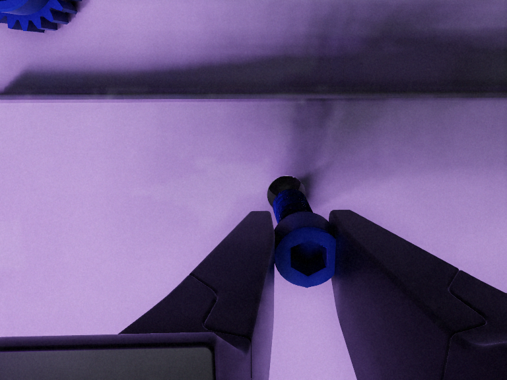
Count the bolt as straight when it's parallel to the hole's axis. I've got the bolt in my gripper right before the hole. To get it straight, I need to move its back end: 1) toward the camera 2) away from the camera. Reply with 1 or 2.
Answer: 1
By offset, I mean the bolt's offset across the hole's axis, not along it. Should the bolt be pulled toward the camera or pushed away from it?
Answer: pulled
